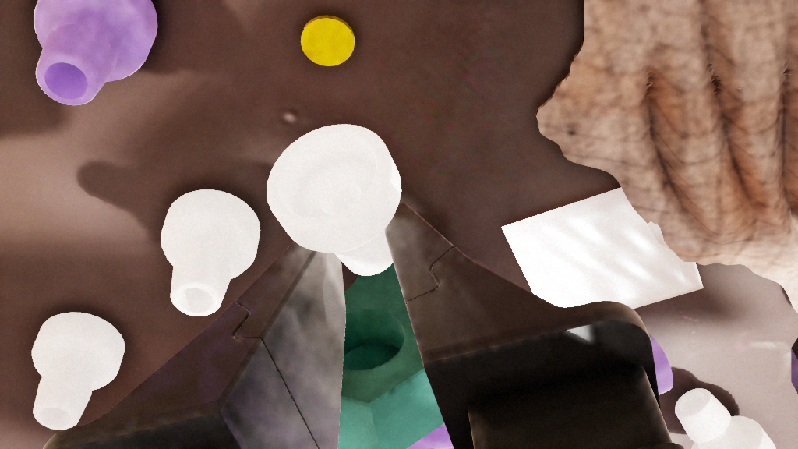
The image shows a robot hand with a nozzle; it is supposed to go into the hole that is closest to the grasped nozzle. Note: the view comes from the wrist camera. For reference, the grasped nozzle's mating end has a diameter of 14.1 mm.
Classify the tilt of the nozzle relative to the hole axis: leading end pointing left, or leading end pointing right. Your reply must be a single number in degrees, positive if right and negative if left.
11
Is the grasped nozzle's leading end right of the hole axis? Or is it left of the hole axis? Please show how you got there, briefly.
Leading end at [372, 252], hole at [364, 338]
Gap along the axis ≈ 31.2 mm
Pushed straight in, it lands at [393, 351]
Its miss has a component of 26.1 px right
Scale that way ≈ 4.26 px/mm
Offset = 26.1 / 4.26 = 6.1 mm
=> Right
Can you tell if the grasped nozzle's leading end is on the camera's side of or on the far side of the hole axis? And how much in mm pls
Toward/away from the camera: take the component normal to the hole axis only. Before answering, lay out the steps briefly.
Leading end at [372, 252], hole at [364, 338]
Gap along the axis ≈ 31.2 mm
Pushed straight in, it lands at [393, 351]
Its miss has a component of 19.5 px towards the camera
Scale that way ≈ 3.11 px/mm
Offset = 19.5 / 3.11 = 6.3 mm
=> 6.3 mm to the camera's side
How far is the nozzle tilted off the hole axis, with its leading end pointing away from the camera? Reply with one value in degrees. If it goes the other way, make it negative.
13
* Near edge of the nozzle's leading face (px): [379, 275]
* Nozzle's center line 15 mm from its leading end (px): [349, 213]
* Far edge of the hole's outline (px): [358, 310]
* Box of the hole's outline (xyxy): [323, 309, 404, 370]
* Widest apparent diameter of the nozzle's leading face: 59 px
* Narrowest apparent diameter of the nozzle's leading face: 46 px
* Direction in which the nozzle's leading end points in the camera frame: [0.28, 0.54, 0.79]
